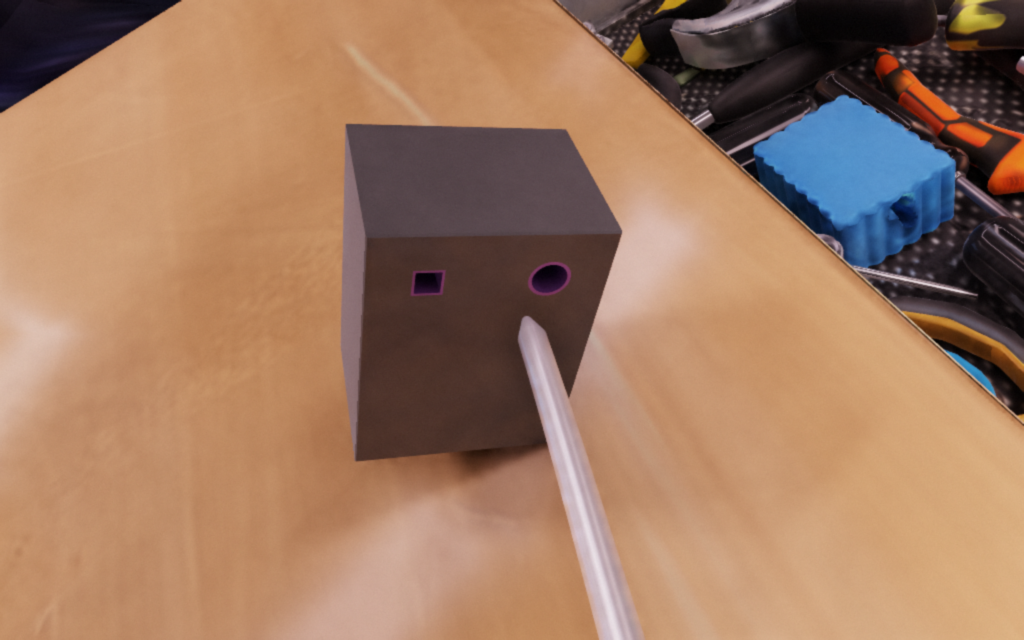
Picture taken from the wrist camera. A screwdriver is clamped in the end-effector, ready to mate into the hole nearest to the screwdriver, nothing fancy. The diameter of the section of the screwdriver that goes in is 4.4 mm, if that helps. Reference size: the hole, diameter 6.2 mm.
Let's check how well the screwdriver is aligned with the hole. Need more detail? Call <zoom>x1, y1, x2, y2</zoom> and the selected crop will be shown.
<zoom>360, 200, 640, 480</zoom>
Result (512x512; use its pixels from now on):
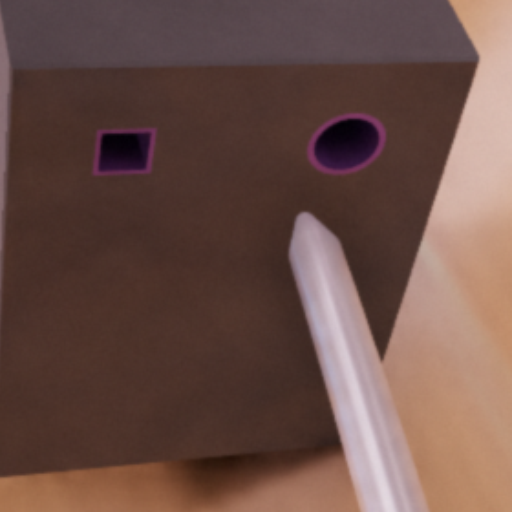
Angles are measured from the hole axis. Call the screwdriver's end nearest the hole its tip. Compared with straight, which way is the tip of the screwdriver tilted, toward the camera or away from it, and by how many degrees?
Away from the camera, 8.2°
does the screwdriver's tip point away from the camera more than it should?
yes
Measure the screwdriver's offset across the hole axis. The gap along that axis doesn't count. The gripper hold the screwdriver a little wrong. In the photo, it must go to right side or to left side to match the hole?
Right side
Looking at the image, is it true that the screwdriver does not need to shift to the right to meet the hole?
No
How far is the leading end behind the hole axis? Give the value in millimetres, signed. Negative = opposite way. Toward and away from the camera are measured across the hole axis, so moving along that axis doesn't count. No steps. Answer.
-4.2
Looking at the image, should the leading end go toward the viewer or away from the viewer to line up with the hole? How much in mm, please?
away, 4.2 mm
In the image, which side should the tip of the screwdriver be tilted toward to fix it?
Left
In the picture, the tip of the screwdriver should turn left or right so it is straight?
left
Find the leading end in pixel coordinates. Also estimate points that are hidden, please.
[304, 219]
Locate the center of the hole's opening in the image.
[346, 144]
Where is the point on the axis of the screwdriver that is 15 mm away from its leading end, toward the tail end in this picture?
[340, 337]
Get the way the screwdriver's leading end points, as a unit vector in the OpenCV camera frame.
[-0.17, -0.60, 0.78]
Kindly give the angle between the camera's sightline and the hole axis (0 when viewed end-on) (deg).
44.6°
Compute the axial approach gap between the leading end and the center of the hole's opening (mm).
10.7 mm
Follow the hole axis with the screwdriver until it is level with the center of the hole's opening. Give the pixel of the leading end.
[274, 137]
